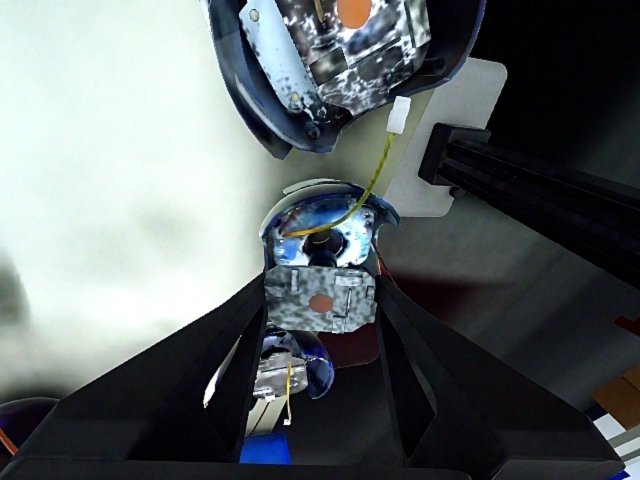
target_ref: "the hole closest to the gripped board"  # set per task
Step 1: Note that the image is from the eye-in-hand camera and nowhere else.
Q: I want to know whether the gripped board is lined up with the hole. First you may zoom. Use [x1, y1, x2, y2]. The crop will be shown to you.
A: [250, 210, 400, 360]
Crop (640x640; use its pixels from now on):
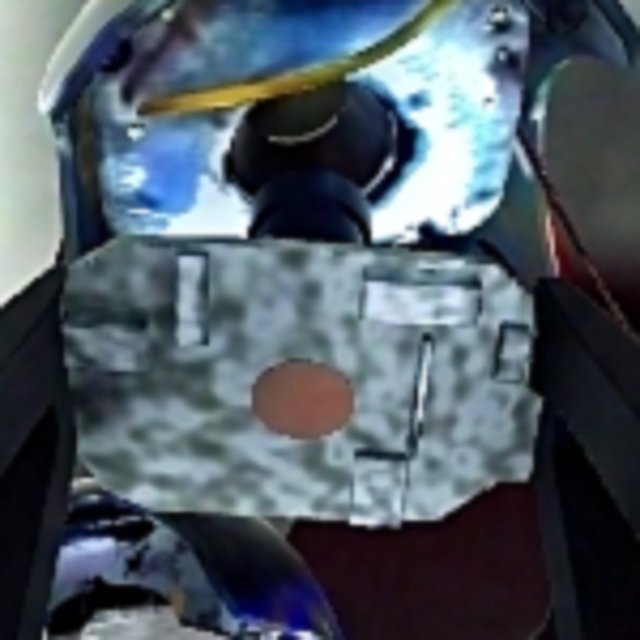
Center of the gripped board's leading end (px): (310, 217)
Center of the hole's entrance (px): (313, 150)
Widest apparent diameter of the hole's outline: 171 px
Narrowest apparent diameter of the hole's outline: 136 px
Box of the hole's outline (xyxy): [229, 77, 396, 217]
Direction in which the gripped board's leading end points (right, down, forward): [0.03, -0.50, 0.86]
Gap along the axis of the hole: 10.7 mm
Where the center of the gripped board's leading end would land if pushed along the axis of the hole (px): (295, 170)
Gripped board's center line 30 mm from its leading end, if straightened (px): (364, 386)

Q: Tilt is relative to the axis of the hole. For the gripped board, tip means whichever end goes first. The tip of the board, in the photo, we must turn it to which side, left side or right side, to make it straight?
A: left

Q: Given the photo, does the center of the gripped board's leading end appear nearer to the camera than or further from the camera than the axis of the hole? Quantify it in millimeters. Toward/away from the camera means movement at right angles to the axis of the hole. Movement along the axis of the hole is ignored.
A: Further, 2.3 mm

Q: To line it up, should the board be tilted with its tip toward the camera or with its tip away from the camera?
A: Tilt it 7° with its tip toward the camera.

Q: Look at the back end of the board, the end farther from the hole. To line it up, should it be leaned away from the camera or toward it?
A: Away

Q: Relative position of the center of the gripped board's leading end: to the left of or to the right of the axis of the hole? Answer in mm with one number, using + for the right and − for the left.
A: -3.3
